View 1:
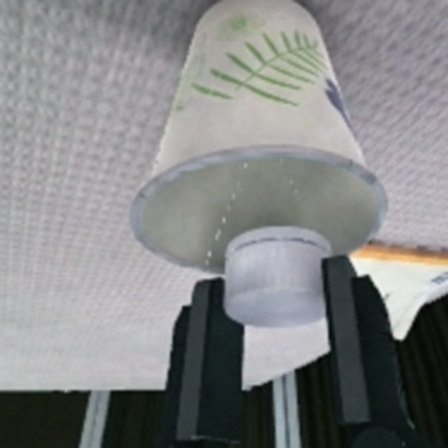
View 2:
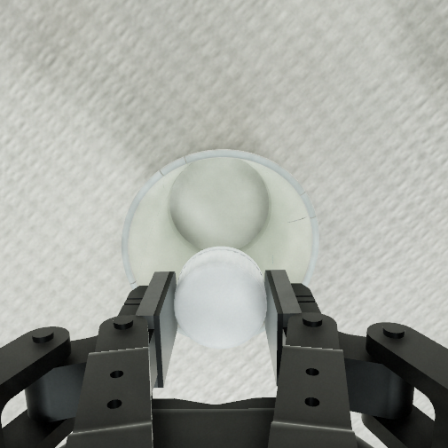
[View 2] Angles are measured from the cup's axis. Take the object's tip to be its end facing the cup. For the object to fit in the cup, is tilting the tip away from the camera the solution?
No

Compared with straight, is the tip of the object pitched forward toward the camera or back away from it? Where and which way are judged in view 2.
The tip is pitched back away from the camera.

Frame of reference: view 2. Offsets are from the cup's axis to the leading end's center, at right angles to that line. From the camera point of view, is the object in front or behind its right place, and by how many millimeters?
Behind, 13 mm

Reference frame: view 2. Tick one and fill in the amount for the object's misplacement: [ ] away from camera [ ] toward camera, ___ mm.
Away from camera, 13 mm

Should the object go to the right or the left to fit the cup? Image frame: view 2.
It should go to the right.
